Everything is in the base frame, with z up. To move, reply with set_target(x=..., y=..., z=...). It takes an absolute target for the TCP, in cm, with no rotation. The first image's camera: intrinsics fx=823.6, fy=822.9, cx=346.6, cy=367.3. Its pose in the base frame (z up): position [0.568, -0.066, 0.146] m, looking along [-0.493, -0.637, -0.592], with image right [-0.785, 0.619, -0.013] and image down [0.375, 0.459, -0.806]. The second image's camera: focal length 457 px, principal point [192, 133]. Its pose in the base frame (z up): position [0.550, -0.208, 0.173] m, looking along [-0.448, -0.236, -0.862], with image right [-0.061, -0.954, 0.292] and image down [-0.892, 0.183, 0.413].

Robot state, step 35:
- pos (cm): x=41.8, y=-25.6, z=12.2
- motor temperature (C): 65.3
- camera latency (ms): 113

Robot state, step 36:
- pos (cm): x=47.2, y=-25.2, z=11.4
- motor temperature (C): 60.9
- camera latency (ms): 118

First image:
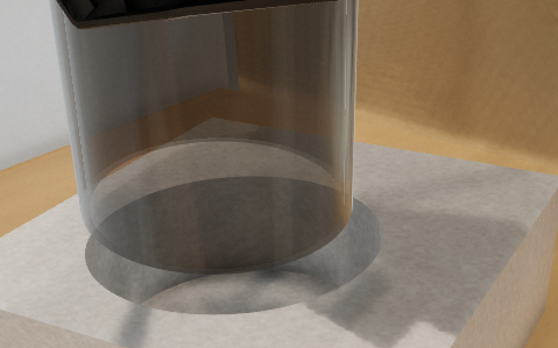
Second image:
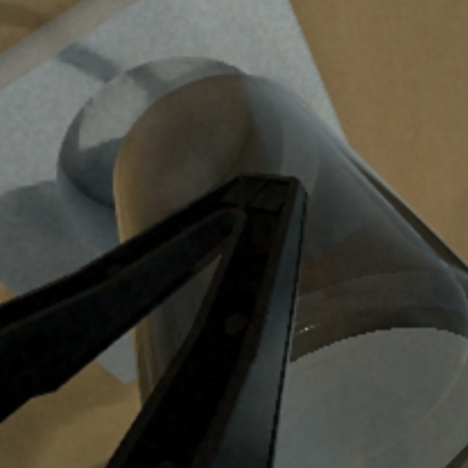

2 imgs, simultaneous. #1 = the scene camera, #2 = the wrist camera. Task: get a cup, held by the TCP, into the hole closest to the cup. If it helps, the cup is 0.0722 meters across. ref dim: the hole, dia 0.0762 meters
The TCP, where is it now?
x=47.2, y=-25.2, z=11.4
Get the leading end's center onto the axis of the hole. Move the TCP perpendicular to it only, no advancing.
set_target(x=47.6, y=-23.8, z=11.4)
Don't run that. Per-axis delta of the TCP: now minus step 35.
x=5.4, y=0.4, z=-0.8
